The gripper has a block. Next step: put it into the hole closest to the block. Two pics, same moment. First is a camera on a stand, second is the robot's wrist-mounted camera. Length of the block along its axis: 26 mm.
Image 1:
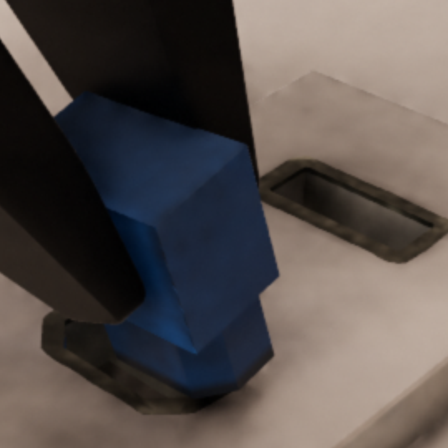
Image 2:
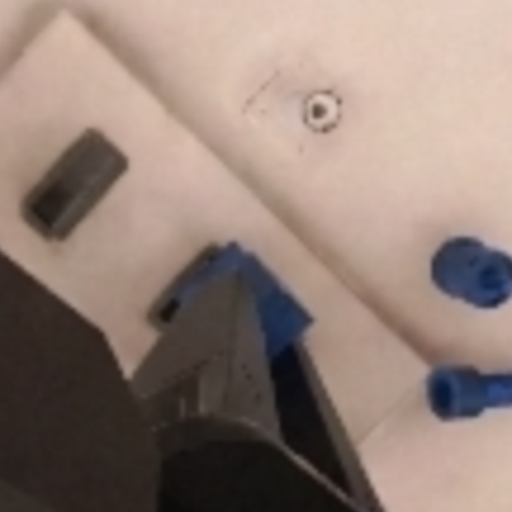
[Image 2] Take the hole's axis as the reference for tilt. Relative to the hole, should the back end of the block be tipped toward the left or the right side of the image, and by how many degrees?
Toward the left side, 5 degrees

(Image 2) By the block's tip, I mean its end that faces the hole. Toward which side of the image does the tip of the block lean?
Left

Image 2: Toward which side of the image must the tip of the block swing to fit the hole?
Right

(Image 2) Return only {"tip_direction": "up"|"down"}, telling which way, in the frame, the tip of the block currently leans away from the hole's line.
{"tip_direction": "up"}

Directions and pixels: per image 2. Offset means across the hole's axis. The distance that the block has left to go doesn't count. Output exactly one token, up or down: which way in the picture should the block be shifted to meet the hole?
down

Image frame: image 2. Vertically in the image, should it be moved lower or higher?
Lower

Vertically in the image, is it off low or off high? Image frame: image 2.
High

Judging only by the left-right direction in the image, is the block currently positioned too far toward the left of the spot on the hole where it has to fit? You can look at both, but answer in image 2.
No
